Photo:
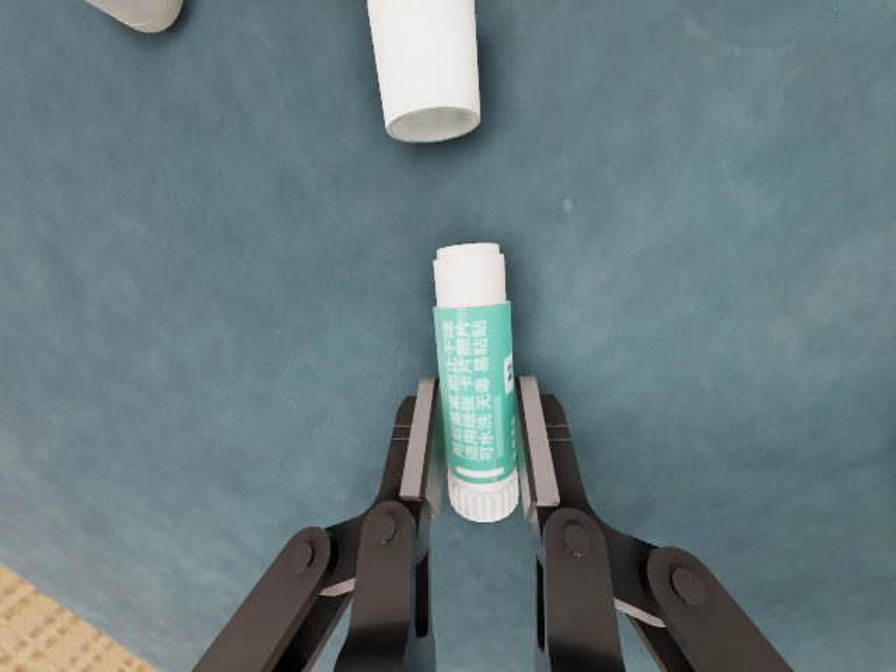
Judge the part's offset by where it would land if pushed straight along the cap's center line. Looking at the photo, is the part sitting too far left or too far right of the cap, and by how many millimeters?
Too far right, 6.6 mm
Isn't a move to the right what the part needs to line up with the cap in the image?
No
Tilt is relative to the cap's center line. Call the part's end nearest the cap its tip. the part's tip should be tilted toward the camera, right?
yes
